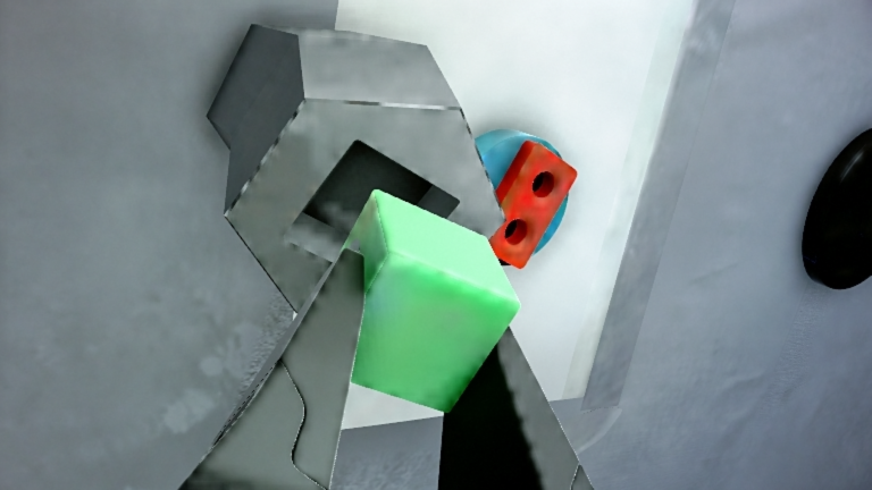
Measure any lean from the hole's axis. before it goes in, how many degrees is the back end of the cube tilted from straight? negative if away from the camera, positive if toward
+7.4°
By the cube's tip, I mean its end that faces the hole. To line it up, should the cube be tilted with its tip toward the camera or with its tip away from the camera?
Tilt it 7.4° with its tip toward the camera.
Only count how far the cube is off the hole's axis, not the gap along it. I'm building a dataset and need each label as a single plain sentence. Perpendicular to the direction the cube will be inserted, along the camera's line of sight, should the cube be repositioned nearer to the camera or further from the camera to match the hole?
It should be repositioned nearer to the camera.
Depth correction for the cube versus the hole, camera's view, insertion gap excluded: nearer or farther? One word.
nearer
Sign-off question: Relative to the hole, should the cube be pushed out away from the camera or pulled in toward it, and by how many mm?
In toward the camera, 2.0 mm
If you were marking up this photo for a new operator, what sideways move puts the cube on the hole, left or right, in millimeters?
Left, 3.9 mm
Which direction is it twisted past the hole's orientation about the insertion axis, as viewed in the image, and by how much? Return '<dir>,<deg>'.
counterclockwise,7.8
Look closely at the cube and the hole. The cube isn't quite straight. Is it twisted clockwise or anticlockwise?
anticlockwise
